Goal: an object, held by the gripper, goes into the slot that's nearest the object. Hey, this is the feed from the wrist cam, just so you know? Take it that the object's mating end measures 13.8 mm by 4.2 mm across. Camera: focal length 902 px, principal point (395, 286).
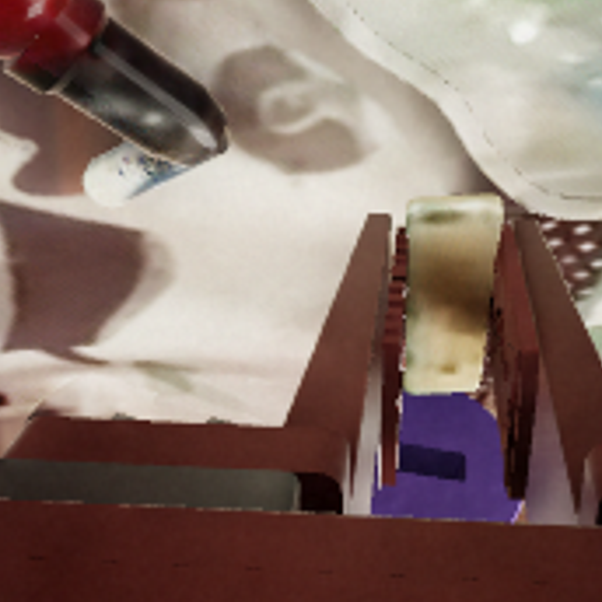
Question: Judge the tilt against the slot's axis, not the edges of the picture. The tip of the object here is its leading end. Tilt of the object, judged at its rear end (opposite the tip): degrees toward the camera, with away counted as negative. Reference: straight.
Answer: -6.1°

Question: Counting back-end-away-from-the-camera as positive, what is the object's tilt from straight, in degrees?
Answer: 6.1 degrees

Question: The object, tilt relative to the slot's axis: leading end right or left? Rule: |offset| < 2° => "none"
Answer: right

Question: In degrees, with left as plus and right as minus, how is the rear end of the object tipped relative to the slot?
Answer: +12.7°

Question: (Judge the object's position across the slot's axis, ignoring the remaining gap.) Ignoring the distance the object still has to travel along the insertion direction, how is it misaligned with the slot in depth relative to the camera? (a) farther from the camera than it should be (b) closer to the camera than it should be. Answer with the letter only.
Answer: a

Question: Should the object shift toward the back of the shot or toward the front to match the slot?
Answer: Toward the front
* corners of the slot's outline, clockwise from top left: (378, 438), (465, 452), (466, 482), (376, 468)
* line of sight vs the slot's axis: 37.0°
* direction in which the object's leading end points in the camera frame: [-0.02, 0.82, 0.57]
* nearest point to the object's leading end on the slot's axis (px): (434, 426)
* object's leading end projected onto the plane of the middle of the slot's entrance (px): (427, 422)
